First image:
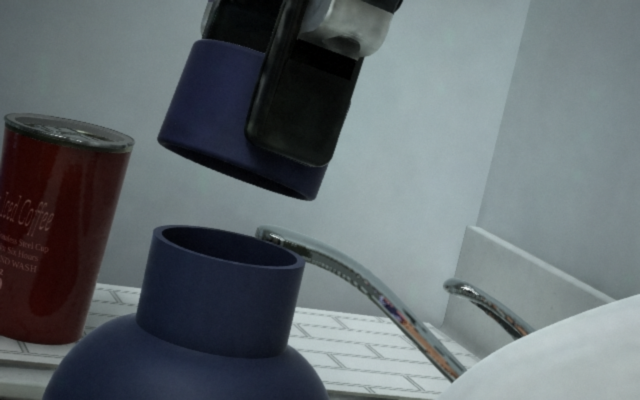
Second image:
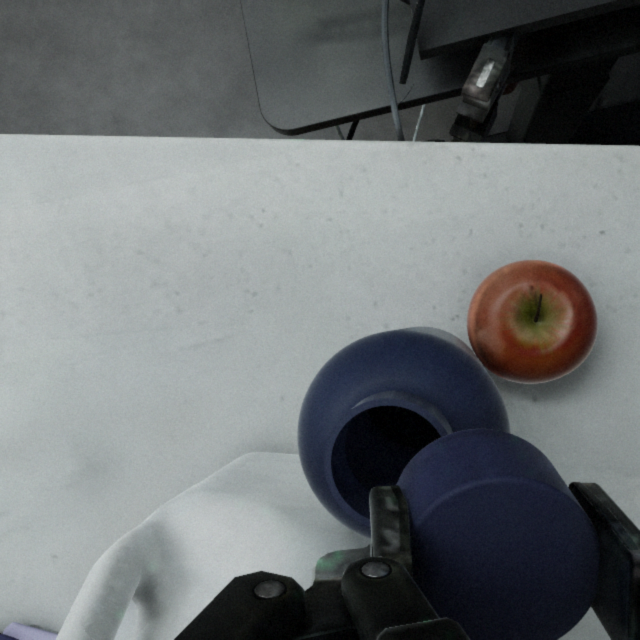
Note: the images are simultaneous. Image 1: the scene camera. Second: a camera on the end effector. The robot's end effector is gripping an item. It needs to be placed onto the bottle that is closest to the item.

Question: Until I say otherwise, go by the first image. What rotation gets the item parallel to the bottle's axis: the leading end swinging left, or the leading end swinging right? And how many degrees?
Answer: right, 8.6 degrees
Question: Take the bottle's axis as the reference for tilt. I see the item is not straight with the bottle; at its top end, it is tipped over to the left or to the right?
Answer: It is tipped to the right.
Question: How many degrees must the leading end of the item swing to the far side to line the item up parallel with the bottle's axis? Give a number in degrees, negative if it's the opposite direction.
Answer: +12.7
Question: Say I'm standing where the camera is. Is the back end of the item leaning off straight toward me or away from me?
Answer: Away
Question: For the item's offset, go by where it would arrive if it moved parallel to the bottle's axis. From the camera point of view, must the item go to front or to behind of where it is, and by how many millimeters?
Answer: To front, 23.9 mm
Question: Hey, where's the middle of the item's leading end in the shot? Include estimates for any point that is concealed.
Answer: (235, 172)
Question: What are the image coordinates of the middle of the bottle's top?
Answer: (229, 246)
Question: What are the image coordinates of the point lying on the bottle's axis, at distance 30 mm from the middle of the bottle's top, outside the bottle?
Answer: (256, 121)
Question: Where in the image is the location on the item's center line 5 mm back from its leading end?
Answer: (242, 153)
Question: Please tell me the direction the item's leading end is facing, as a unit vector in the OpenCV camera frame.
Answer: [-0.35, 0.93, -0.08]
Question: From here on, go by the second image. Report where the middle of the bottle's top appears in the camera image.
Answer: (389, 464)
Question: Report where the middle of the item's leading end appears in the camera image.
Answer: (477, 507)
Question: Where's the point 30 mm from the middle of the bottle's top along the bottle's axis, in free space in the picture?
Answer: (377, 491)
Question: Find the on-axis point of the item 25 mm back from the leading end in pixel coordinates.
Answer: (498, 564)
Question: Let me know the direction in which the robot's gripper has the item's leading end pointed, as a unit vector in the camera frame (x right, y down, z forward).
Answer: [0.04, -0.22, 0.97]
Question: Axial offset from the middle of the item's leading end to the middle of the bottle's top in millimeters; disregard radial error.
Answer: 13.9 mm
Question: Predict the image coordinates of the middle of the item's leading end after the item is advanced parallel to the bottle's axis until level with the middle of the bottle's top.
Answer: (475, 493)
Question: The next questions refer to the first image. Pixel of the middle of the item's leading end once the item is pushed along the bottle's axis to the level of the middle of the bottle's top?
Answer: (223, 225)
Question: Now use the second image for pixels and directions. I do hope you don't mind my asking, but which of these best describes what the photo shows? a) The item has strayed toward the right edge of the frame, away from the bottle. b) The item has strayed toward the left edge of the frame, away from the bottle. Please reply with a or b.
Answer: a
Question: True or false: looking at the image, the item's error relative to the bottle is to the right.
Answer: True
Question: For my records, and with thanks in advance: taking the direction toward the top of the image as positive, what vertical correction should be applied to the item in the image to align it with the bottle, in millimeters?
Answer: +6.8 mm
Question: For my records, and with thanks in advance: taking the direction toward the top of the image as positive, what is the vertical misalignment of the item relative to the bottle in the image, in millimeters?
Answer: -6.8 mm
